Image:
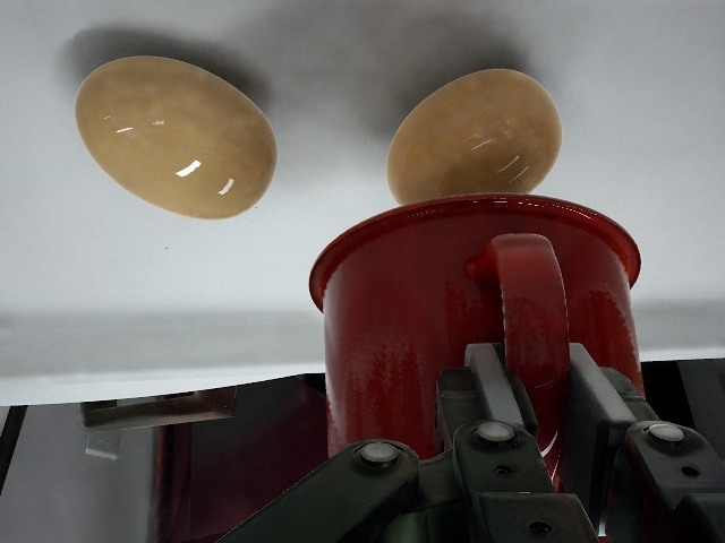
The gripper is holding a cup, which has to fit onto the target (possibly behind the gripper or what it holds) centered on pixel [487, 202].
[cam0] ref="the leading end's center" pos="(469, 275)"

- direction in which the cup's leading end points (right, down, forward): [-0.02, -0.89, 0.46]
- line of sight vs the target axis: 58°
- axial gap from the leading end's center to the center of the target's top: 29.9 mm
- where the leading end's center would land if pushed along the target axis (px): (456, 189)

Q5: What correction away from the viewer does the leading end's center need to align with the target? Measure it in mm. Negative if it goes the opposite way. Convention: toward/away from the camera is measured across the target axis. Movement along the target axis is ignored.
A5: 10.2

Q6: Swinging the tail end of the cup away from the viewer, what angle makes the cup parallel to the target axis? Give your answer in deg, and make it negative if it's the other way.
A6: -1

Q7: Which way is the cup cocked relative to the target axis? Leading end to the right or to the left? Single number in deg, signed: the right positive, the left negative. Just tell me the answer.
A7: 3

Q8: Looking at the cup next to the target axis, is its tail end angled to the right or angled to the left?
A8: left
